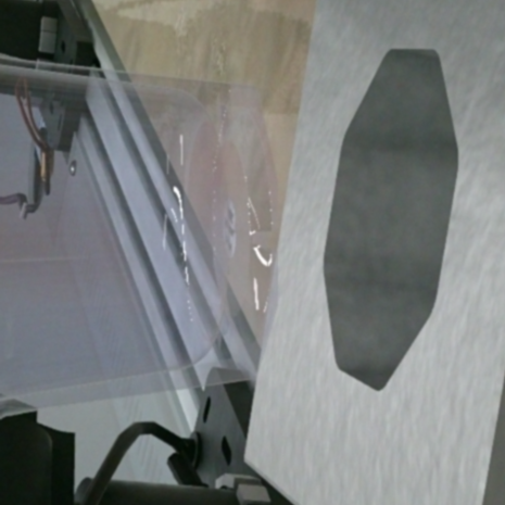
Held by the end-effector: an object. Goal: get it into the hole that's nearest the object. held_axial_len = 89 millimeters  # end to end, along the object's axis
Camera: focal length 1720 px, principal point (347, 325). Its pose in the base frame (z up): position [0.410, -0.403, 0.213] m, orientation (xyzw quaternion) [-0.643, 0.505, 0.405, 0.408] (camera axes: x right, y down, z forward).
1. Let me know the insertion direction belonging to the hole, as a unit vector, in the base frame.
[0.00, 0.00, -1.00]
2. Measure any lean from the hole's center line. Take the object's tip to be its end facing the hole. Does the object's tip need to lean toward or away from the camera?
It needs to lean away from the camera.
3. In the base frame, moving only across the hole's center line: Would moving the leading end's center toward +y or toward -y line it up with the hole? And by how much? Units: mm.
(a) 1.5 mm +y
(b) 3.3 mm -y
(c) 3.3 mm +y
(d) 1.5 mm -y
a
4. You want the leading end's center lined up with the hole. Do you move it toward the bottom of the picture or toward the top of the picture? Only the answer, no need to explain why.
up
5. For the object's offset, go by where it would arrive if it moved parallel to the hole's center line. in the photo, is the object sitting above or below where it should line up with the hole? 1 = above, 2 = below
2
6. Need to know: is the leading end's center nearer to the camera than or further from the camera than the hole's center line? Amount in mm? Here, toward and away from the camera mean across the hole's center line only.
nearer, 1.1 mm
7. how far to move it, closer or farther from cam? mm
farther, 1.1 mm
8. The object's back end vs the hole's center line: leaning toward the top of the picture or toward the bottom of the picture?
down
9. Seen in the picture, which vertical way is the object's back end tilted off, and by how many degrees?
Down, 9°
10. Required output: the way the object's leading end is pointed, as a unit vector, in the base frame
[0.16, -0.04, -0.99]
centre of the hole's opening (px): (384, 216)
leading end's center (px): (244, 228)
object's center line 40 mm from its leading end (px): (52, 232)
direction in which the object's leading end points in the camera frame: [0.96, -0.03, 0.28]
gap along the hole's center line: 31.1 mm
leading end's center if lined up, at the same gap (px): (247, 196)
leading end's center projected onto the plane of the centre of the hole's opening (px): (381, 247)
